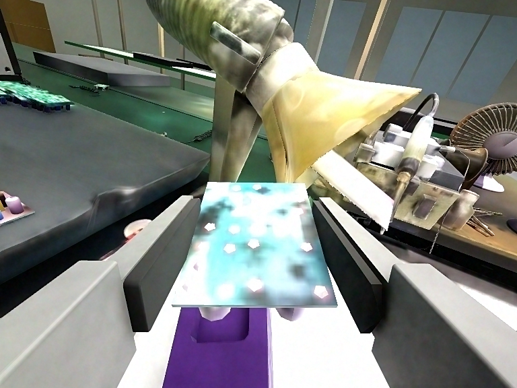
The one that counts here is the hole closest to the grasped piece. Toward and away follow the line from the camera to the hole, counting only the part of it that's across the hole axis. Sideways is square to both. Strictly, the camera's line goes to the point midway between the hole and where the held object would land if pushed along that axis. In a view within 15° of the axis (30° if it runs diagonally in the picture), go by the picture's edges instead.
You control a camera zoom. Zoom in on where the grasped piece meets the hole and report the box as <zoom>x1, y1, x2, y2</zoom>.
<zoom>170, 78, 480, 388</zoom>
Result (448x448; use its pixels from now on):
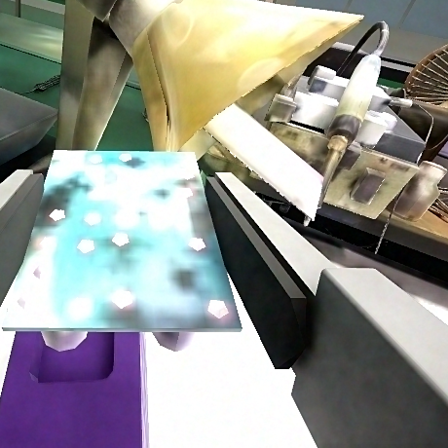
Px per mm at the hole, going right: 2.3
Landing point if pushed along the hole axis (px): [146, 344]
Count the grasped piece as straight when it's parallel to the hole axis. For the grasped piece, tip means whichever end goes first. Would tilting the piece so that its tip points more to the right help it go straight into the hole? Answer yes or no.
yes
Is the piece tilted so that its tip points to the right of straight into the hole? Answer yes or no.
no
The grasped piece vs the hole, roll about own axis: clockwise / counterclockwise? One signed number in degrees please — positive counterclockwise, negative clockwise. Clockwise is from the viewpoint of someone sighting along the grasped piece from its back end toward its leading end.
0
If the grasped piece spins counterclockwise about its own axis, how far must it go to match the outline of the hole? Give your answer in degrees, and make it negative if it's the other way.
0
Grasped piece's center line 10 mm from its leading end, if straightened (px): [116, 238]
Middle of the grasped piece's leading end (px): [122, 258]
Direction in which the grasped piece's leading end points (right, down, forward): [-0.02, 0.78, 0.63]
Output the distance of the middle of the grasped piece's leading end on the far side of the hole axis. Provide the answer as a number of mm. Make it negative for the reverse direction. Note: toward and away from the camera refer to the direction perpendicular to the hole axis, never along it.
-26
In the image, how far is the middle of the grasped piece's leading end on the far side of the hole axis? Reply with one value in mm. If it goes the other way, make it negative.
-26
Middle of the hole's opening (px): [76, 319]
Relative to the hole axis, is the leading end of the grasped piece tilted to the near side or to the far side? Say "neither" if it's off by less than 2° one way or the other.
neither
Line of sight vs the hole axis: 26°
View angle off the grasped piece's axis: 35°
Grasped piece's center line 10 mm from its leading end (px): [122, 234]
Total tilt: 10°
